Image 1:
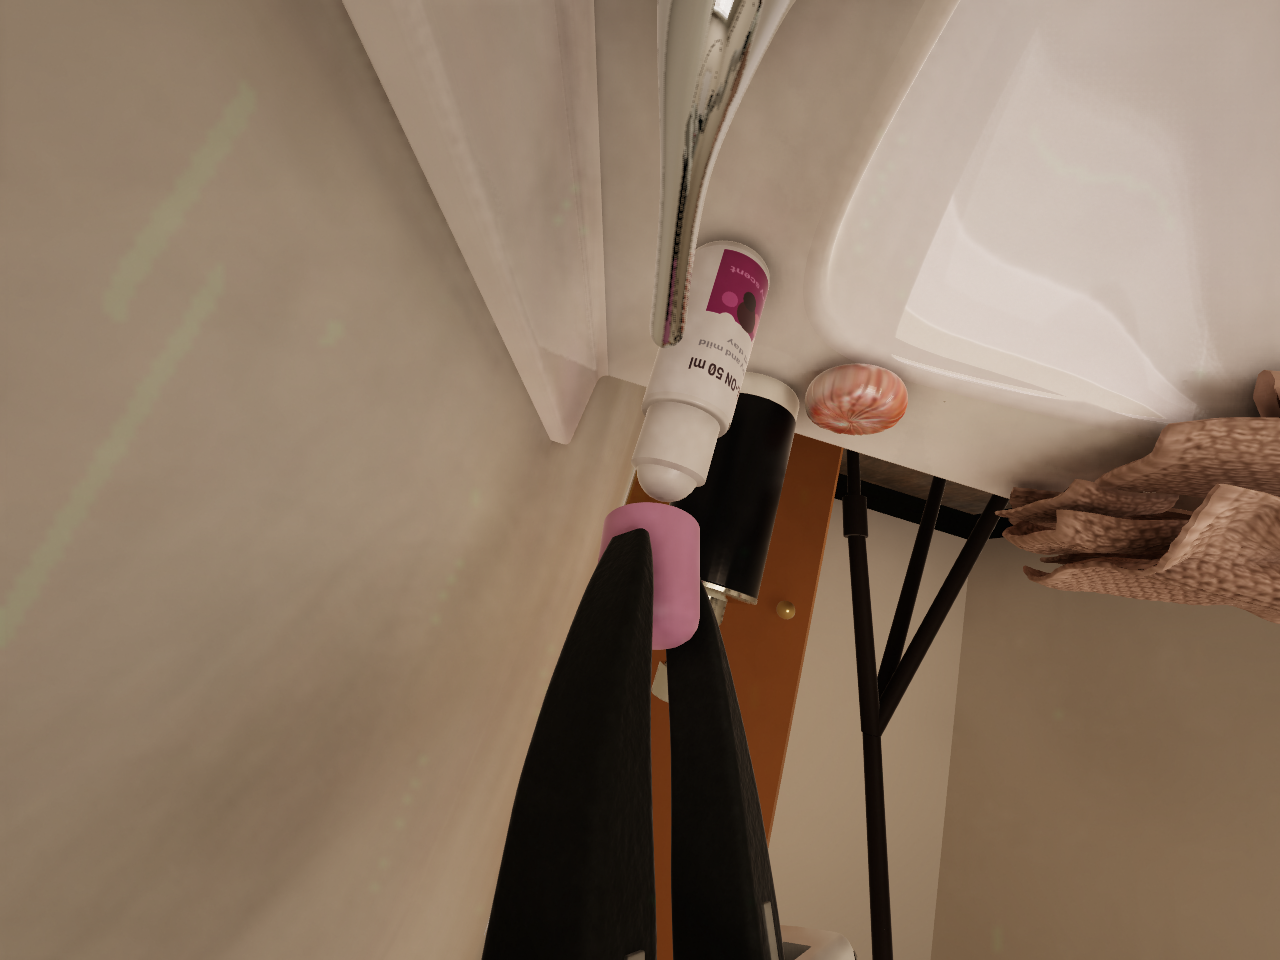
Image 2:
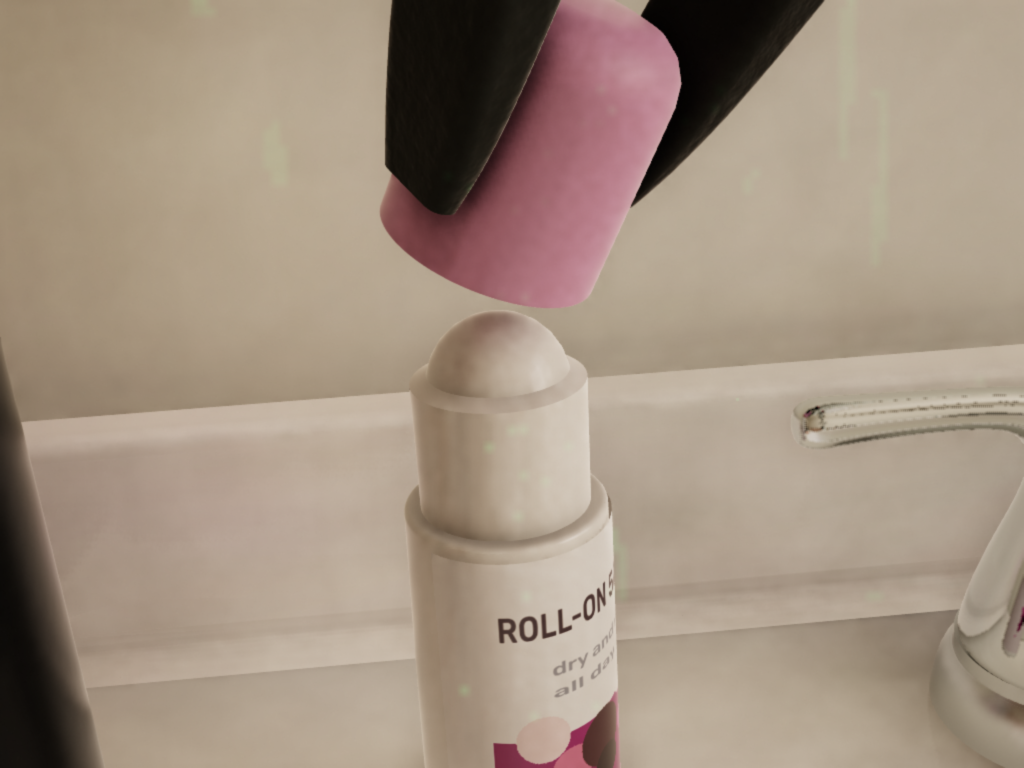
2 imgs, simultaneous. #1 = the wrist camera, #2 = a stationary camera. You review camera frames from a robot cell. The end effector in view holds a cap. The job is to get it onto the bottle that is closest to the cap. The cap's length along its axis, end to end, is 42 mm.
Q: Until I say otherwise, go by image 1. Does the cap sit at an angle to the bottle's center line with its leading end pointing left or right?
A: left

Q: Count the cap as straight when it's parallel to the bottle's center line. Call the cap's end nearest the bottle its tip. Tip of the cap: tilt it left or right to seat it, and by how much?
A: Right by 11°

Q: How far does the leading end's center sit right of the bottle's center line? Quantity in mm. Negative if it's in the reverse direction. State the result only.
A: 0

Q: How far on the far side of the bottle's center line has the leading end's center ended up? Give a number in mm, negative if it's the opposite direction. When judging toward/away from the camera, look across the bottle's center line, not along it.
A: 0

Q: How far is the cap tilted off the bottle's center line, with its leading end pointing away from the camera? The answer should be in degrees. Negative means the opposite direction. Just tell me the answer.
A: 23

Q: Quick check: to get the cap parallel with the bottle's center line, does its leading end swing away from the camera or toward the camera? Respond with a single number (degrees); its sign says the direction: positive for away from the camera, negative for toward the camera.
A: -23
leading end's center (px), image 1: (651, 529)
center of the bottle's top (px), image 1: (659, 499)
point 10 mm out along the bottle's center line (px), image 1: (652, 524)
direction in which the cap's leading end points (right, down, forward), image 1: [0.08, -0.79, 0.61]
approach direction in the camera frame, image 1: [0.29, -0.93, 0.24]
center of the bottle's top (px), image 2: (494, 314)
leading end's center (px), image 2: (487, 246)
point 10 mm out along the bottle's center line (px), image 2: (490, 256)
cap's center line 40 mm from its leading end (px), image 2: (584, 8)
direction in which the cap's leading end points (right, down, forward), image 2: [-0.36, 0.80, 0.48]
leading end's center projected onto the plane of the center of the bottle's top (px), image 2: (491, 315)
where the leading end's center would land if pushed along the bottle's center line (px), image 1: (660, 500)

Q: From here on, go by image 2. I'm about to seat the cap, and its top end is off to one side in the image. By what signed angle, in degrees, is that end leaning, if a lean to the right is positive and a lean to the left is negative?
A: 24°

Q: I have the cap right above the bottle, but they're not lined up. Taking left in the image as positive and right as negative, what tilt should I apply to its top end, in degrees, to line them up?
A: 24°
